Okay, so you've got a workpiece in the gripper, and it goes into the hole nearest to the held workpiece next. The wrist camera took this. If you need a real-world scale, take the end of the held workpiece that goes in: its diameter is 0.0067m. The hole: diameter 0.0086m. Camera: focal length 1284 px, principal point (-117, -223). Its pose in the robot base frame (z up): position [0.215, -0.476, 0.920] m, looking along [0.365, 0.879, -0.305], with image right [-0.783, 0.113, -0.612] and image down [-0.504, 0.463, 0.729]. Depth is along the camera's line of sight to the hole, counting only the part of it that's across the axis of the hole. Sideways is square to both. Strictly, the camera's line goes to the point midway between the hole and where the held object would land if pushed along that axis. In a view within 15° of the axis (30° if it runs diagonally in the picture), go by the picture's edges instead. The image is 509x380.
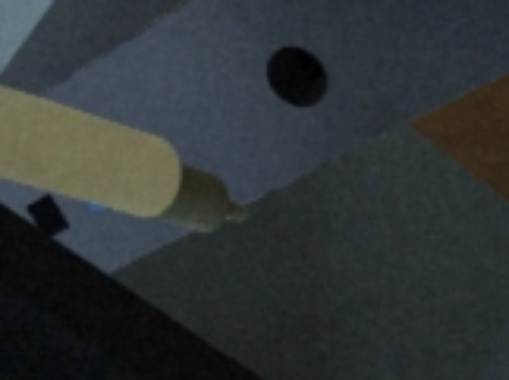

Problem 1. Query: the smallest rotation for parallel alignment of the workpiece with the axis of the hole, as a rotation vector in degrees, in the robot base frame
[-16, -24, -20]

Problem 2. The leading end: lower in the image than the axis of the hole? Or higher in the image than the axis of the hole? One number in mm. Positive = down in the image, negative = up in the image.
7.4

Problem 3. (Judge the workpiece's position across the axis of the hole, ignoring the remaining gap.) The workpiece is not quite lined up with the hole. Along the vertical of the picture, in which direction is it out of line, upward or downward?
Downward

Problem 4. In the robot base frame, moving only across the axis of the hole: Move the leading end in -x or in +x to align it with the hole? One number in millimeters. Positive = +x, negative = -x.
6.8

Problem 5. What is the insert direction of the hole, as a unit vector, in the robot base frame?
[-0.12, 0.68, -0.73]
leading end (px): (244, 214)
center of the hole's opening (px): (296, 77)
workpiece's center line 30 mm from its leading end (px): (67, 161)
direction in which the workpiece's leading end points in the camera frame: [0.78, 0.36, 0.50]
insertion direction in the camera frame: [0.62, -0.16, 0.77]
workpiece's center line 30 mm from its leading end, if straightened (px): (127, 337)
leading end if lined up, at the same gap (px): (211, 154)
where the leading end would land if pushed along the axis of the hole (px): (326, 128)
